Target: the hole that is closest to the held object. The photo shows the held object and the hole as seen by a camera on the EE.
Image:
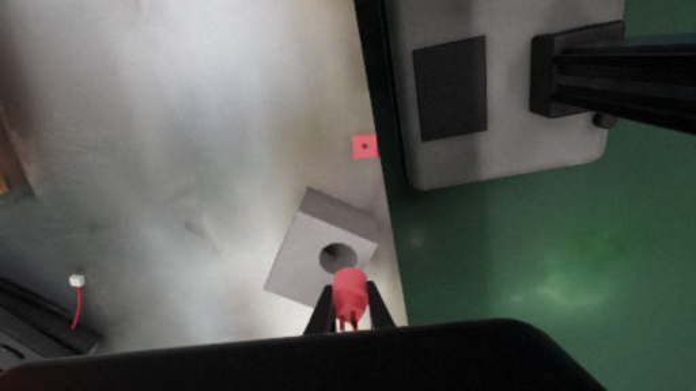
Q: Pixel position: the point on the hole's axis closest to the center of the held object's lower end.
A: [335, 285]
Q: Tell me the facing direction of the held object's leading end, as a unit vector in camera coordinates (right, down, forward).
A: [-0.01, -0.46, 0.89]
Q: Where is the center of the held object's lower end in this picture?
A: [350, 279]
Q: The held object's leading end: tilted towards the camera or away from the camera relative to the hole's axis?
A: towards
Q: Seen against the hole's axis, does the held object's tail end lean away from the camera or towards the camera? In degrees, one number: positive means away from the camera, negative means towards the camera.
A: 4
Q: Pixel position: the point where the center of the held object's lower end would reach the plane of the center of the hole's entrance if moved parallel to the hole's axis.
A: [350, 254]
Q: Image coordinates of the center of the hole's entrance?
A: [338, 259]
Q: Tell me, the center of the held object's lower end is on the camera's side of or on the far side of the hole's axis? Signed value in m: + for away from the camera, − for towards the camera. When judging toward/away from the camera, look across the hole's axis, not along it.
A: -0.0038
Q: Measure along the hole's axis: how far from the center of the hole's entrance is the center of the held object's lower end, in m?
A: 0.0221 m
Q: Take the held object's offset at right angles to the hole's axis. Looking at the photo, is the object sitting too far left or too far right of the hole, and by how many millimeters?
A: Too far right, 6.9 mm
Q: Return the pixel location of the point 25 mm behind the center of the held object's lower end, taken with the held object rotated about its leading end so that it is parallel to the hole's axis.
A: [349, 318]
